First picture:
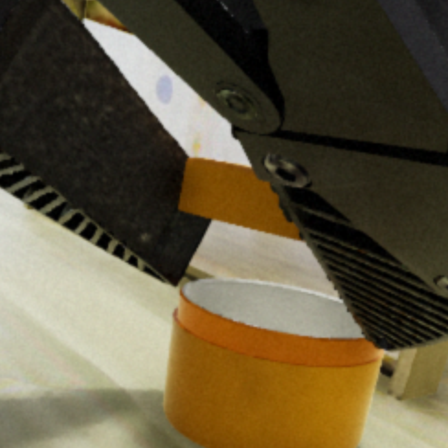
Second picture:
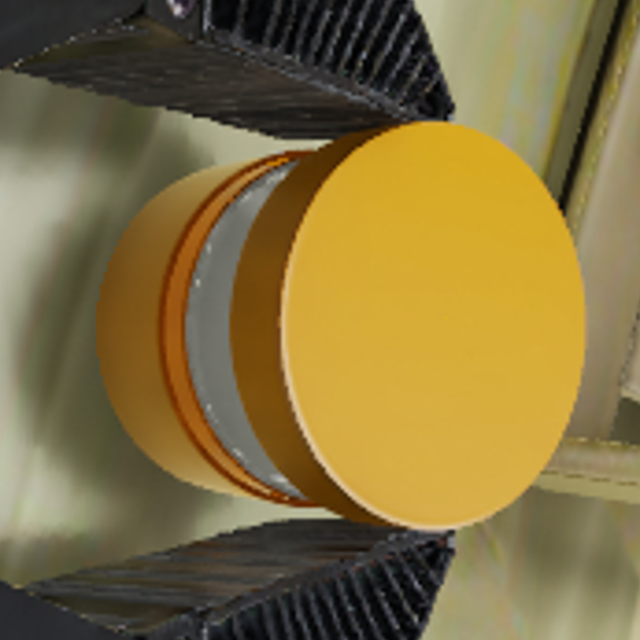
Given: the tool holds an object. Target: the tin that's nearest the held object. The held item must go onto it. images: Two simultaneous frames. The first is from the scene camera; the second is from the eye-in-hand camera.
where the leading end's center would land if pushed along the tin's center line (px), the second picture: (328, 327)
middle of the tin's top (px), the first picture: (285, 304)
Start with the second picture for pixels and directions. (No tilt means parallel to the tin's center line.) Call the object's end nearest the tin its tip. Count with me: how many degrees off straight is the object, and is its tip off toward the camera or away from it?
6 degrees, toward the camera.
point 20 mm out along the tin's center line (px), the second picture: (421, 328)
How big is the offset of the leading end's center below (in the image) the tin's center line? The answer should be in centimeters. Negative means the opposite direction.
0.0
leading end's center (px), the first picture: (293, 236)
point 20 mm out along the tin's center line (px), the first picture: (300, 221)
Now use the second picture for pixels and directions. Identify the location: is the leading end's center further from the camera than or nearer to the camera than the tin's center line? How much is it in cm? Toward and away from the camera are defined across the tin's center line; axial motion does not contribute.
nearer, 0.2 cm
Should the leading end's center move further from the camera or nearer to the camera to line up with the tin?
further
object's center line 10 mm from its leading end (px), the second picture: (443, 325)
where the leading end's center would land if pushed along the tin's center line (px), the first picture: (280, 305)
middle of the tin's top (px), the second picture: (340, 328)
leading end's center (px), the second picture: (393, 326)
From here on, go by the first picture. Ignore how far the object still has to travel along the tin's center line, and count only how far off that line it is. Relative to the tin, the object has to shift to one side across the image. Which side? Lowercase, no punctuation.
right
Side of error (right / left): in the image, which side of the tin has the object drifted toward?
Left
